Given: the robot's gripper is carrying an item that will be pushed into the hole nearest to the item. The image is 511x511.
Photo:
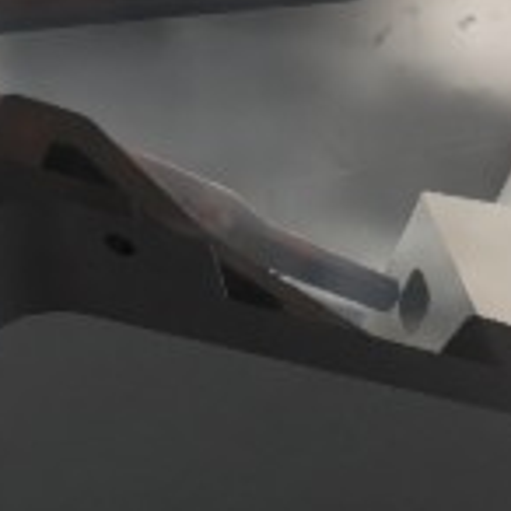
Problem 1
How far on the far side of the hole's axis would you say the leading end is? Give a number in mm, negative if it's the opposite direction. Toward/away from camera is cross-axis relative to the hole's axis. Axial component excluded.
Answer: 1.6

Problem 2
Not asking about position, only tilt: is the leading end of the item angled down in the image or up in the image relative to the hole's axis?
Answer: down

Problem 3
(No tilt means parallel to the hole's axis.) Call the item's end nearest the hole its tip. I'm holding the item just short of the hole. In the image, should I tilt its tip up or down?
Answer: Up

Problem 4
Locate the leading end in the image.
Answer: (394, 298)

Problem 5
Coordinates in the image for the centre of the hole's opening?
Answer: (413, 301)

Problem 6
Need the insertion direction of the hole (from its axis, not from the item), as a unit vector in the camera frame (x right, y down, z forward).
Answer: [0.92, 0.17, 0.35]

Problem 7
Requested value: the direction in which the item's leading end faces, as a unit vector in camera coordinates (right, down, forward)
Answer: [0.87, 0.39, 0.31]

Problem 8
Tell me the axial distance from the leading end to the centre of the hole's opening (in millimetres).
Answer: 2.9 mm

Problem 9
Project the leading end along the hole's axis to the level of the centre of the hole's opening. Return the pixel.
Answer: (409, 300)

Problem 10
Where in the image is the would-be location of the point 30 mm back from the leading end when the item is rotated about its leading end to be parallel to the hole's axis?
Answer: (227, 273)
